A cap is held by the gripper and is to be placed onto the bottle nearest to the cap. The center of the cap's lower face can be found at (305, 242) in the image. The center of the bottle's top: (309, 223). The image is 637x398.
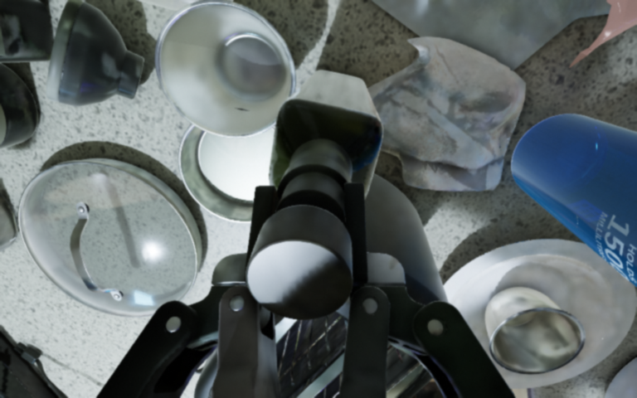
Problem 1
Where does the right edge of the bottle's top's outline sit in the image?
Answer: (345, 230)

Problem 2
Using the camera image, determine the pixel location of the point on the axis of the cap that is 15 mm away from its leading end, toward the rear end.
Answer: (300, 273)

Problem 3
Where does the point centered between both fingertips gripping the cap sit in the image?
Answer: (312, 196)

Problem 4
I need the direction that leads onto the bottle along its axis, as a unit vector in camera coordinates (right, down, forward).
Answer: [0.08, -0.41, 0.91]

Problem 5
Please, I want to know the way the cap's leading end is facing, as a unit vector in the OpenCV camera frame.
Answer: [0.07, -0.49, 0.87]

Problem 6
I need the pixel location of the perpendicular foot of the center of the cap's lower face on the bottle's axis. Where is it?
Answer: (307, 233)

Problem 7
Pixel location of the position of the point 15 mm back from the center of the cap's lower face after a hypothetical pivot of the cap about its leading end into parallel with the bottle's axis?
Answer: (299, 270)

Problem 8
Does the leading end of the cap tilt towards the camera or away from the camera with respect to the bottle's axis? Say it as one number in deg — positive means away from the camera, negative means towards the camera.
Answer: -4

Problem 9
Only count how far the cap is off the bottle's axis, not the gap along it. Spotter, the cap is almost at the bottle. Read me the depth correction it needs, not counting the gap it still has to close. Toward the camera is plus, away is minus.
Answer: +3.5 mm

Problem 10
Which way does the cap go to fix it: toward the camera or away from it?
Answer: Toward the camera, 3.5 mm.
